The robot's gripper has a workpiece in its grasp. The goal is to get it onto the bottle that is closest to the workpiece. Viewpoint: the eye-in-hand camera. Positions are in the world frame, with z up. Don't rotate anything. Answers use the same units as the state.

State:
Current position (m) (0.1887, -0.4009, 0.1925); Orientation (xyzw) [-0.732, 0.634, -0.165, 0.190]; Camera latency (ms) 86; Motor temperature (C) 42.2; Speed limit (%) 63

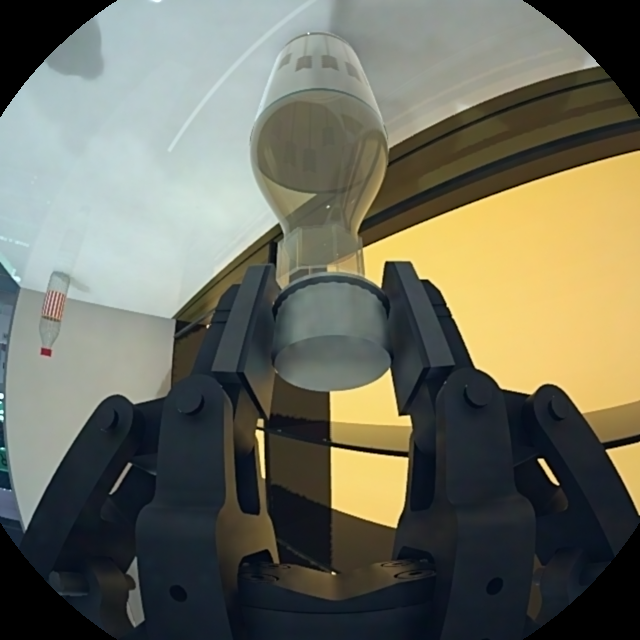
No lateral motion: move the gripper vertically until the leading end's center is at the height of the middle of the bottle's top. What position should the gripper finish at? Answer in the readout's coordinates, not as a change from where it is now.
(0.1887, -0.4009, 0.1826)
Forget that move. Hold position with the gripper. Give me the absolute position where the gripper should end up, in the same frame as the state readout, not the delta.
(0.1887, -0.4009, 0.1925)
